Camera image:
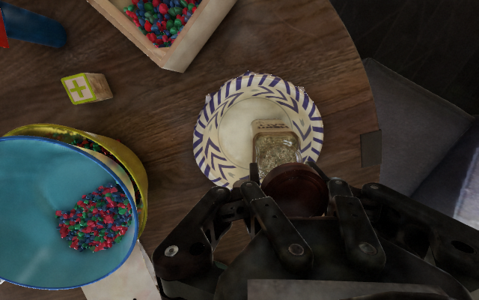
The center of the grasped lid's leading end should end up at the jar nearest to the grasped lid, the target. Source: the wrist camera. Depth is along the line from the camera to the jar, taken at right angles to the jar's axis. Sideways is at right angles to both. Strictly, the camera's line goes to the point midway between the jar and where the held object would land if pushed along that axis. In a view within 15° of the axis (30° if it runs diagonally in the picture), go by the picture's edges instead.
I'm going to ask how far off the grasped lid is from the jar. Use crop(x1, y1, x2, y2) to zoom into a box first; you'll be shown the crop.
crop(200, 110, 340, 250)
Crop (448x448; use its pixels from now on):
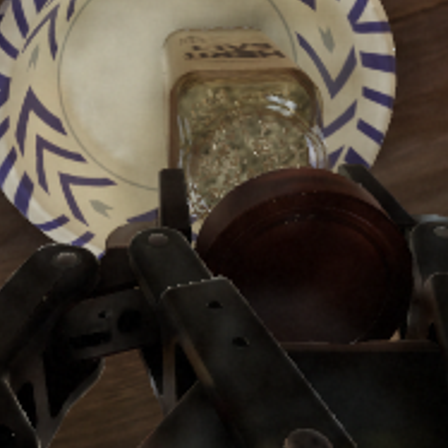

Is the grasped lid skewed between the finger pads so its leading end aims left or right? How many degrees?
0°

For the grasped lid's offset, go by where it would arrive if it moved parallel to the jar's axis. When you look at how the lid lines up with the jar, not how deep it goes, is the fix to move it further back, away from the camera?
No

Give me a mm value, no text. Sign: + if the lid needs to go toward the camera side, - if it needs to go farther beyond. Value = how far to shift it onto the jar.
5.9

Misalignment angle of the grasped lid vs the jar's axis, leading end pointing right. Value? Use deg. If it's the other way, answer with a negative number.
0
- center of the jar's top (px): [261, 185]
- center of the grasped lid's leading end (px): [291, 258]
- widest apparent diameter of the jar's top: 148 px
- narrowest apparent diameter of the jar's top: 131 px
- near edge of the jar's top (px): [232, 123]
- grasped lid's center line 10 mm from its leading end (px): [303, 284]
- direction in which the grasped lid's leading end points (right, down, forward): [0.03, -0.32, 0.95]
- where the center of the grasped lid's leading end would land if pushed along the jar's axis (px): [267, 205]
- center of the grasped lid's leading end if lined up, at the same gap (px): [284, 235]
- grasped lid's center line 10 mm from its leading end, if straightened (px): [303, 285]
